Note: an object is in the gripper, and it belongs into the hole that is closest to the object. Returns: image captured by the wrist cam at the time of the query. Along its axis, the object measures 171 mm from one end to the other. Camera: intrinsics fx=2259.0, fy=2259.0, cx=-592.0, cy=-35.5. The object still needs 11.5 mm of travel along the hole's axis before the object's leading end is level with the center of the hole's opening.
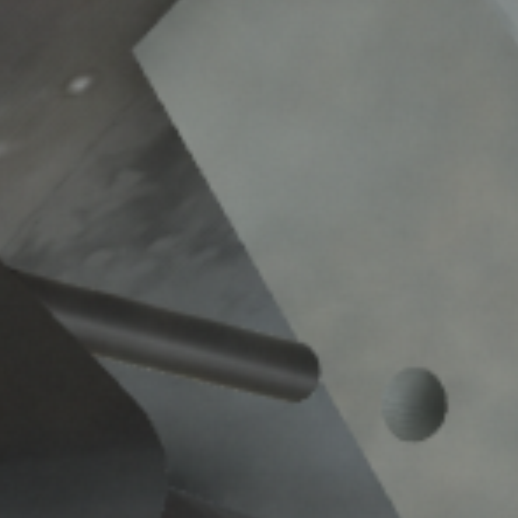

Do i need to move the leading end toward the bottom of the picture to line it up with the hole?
yes
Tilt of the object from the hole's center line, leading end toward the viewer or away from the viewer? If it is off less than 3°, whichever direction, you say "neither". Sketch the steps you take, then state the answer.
Leading end at (299, 374)
20 mm back along its center line: (123, 324)
If it were straight, that would be at (114, 338)
The difference has a component of 6.8 px toward the viewer
At about 9.84 px/mm, that's 6.8 / 9.84 = 0.7 mm
Its rear end leans asin(0.7 / 20) = 2° that way, so its leading end points away from the viewer
So: neither
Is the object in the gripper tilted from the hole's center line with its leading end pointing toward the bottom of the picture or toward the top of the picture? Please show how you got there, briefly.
Leading end at (299, 374)
20 mm back along its center line: (123, 324)
If it were straight, that would be at (114, 338)
The difference has a component of 15.4 px toward the top of the picture
At about 13.3 px/mm, that's 15.4 / 13.3 = 1.2 mm
Its rear end leans asin(1.2 / 20) = 3° that way, so its leading end points toward the bottom of the picture
So: down
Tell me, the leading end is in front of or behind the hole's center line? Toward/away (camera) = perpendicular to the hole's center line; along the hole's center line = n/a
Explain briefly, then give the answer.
Leading end at (299, 374), hole at (413, 404)
Gap along the axis ≈ 11.5 mm
Pushed straight in, it lands at (398, 393)
Its miss has a component of 17.1 px away from the viewer
Scale that way ≈ 10.55 px/mm
Offset = 17.1 / 10.55 = 1.6 mm
So: behind
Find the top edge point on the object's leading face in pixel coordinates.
(305, 343)
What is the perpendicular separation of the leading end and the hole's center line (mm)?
1.8 mm
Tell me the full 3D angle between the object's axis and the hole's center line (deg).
4°
